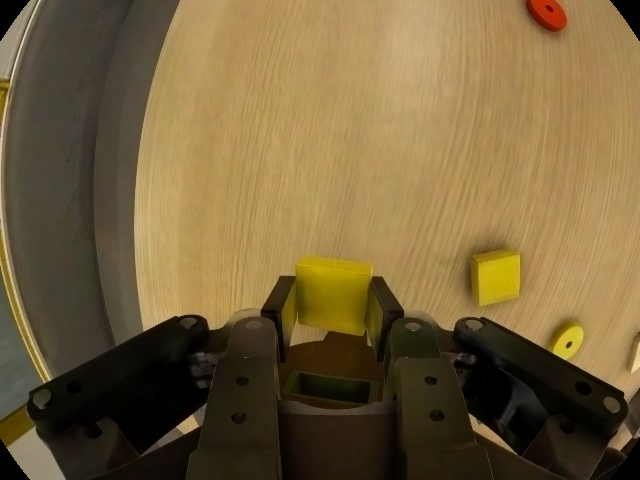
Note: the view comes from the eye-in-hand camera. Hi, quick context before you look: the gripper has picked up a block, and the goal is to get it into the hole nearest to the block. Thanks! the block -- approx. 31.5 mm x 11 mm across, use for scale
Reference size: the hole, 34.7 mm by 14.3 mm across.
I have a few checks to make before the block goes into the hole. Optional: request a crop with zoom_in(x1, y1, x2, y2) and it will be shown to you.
zoom_in(240, 210, 440, 410)
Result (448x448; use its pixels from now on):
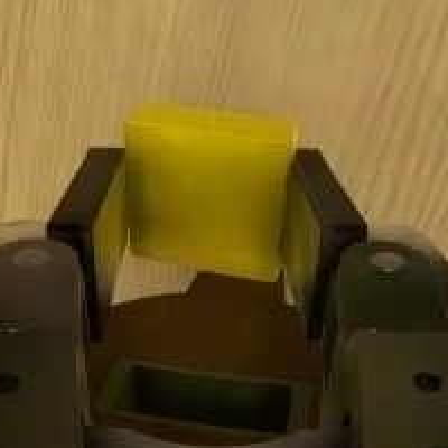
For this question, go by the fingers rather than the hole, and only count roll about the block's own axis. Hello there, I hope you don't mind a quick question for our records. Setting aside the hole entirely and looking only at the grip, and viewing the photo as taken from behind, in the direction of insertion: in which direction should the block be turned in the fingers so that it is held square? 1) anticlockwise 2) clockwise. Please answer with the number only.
1
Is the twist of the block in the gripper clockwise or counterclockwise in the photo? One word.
clockwise
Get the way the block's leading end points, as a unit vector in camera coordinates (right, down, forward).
[0.00, 0.94, 0.33]
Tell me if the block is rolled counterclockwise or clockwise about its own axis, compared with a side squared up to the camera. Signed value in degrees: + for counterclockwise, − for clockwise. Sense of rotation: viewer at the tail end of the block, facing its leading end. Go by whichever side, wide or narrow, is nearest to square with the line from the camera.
-15
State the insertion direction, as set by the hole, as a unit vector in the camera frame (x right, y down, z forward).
[0.01, 0.98, 0.22]
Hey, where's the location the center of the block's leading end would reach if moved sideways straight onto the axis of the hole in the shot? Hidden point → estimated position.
(206, 312)
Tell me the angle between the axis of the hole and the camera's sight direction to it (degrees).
45
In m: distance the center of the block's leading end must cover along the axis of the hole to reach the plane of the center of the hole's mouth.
0.0230 m
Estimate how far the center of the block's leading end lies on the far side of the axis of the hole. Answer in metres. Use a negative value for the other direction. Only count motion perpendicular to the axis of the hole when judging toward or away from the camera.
+0.0199
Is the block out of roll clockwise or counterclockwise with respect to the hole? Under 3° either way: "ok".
clockwise
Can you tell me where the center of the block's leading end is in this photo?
(207, 256)
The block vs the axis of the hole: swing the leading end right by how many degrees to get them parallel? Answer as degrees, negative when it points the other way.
+1
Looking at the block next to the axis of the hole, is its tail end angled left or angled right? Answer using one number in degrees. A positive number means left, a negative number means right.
-1
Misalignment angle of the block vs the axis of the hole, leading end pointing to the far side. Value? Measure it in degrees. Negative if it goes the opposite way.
+7
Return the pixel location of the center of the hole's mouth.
(204, 399)
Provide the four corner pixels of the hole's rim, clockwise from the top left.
(132, 364), (293, 385), (287, 434), (111, 407)
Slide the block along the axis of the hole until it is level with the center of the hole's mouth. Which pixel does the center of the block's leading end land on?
(206, 339)
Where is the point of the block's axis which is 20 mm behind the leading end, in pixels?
(210, 176)
